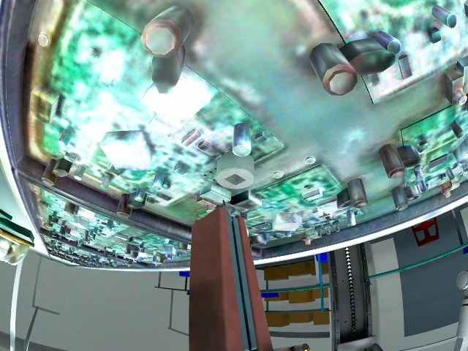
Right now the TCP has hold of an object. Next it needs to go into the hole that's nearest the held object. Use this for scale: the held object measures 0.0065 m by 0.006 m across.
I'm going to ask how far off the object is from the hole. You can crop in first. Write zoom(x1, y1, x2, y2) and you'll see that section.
zoom(180, 140, 280, 240)
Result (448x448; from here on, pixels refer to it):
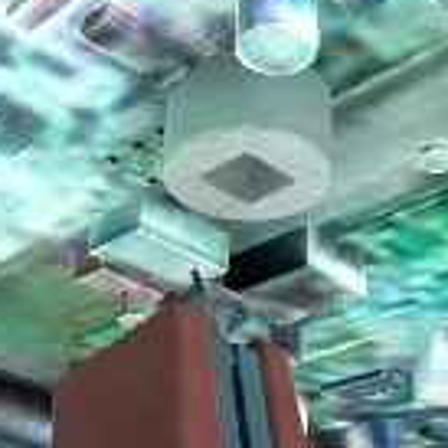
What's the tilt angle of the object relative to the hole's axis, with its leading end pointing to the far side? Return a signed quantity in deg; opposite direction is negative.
16
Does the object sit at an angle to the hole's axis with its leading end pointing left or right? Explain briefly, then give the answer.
Leading end at (202, 291)
10 mm back along its center line: (219, 364)
If it were straight, that would be at (198, 377)
The difference has a component of 20.6 px right
At about 9.64 px/mm, that's 20.6 / 9.64 = 2.1 mm
Its rear end leans asin(2.1 / 10) = 12° that way, so its leading end points left
=> Left
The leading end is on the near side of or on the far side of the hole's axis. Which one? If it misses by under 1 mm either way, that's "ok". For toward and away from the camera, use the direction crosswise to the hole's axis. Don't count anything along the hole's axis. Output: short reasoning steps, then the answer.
Leading end at (202, 291), hole at (247, 179)
Gap along the axis ≈ 5.9 mm
Pushed straight in, it lands at (204, 243)
Its miss has a component of 65.4 px to the far side
Scale that way ≈ 4.62 px/mm
Offset = 65.4 / 4.62 = 14.2 mm
=> Far side
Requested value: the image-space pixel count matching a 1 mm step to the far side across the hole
5.2
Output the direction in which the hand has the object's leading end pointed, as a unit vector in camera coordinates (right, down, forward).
[-0.20, -0.65, 0.73]
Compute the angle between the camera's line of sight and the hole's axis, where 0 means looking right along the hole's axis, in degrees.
59 degrees
